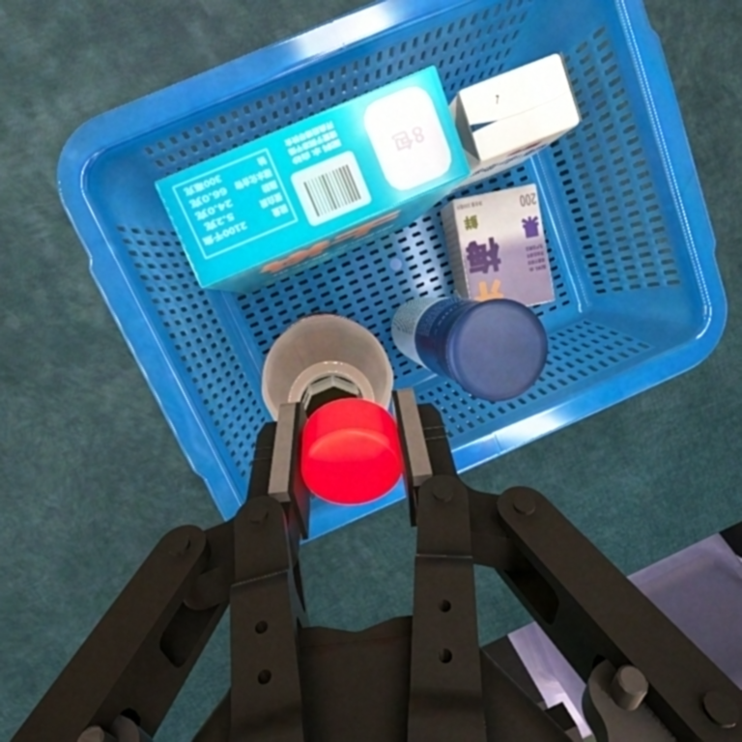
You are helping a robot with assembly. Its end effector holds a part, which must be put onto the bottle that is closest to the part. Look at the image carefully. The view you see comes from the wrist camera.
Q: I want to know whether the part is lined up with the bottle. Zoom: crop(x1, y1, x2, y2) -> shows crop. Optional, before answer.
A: crop(250, 350, 410, 510)
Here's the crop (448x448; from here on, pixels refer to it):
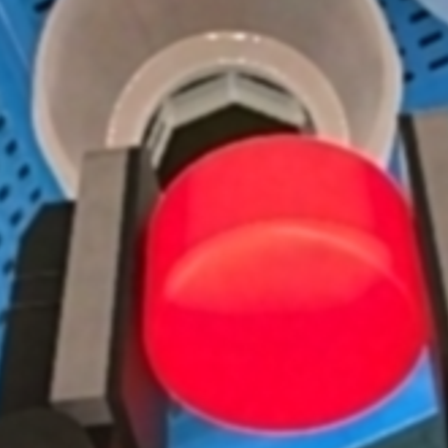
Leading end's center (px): (281, 235)
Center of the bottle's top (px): (235, 186)
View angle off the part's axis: 40°
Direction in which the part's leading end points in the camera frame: [-0.08, -0.55, 0.83]
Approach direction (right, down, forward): [-0.11, -0.14, 0.98]
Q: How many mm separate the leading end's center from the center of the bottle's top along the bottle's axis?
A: Hard to tell from nearly end-on: roughly 0 to 18 mm. A side view would help.
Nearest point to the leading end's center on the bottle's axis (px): (241, 217)
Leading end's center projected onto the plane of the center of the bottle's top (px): (272, 203)
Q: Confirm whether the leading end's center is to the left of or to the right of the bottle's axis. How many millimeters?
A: Right, 4.4 mm
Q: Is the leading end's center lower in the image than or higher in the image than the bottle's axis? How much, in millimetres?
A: Lower, 2.2 mm
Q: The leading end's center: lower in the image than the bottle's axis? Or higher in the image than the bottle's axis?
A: Lower
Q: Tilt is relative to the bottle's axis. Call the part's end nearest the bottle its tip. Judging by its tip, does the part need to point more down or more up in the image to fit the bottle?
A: down
